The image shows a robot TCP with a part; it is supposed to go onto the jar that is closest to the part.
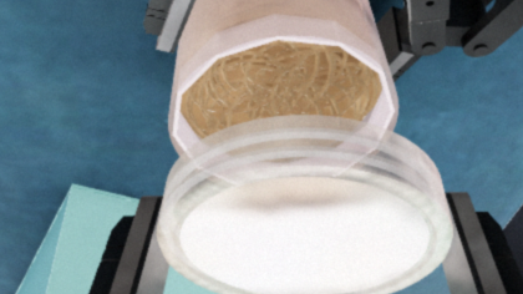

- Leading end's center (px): [303, 202]
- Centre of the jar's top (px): [281, 123]
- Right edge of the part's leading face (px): [441, 197]
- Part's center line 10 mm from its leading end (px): [303, 233]
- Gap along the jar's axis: 28.0 mm
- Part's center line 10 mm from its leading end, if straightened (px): [307, 232]
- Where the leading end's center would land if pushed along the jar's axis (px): [293, 132]
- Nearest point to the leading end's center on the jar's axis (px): [289, 194]

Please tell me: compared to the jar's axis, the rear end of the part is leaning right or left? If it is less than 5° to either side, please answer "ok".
Left

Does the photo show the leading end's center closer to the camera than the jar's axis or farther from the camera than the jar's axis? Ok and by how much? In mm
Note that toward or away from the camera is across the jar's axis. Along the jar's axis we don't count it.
5.3 mm farther

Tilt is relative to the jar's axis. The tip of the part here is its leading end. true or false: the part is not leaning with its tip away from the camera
true

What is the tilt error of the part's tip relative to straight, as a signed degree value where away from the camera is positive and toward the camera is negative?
-2.4°
